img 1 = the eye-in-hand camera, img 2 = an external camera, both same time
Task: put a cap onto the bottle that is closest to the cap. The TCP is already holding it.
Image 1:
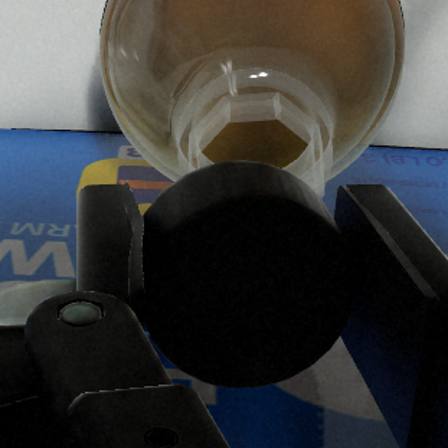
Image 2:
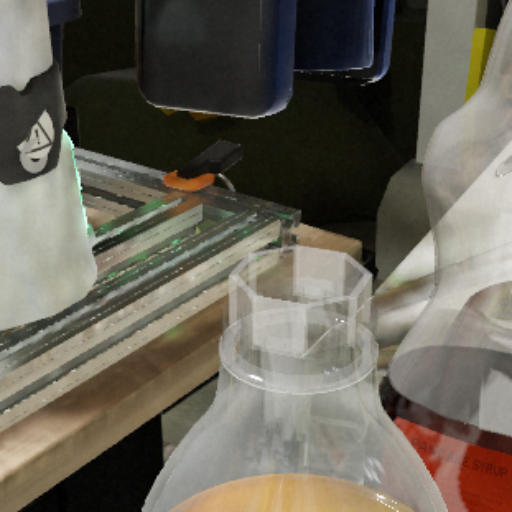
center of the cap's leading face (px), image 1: (233, 257)
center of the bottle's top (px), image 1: (256, 175)
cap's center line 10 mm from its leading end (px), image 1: (246, 288)
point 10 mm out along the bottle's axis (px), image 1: (258, 200)
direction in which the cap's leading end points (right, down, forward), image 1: [-0.05, -0.36, 0.93]
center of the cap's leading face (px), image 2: (273, 61)
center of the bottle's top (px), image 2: (301, 273)
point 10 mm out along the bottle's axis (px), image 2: (302, 219)
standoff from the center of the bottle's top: 37 mm
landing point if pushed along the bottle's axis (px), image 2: (273, 279)
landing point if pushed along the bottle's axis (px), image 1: (233, 156)
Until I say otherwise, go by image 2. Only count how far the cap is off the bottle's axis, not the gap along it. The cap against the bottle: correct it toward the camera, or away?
away
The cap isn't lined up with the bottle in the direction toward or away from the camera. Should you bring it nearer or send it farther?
Farther
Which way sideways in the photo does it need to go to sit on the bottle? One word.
right
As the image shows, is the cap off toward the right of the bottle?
No
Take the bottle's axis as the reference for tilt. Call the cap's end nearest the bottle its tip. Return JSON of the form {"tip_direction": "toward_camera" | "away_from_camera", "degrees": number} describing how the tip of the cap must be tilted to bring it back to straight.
{"tip_direction": "away_from_camera", "degrees": 10}
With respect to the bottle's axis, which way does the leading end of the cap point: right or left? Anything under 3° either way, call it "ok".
ok
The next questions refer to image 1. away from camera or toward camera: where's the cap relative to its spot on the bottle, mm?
toward camera, 4 mm
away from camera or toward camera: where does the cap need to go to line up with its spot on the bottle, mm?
away from camera, 4 mm
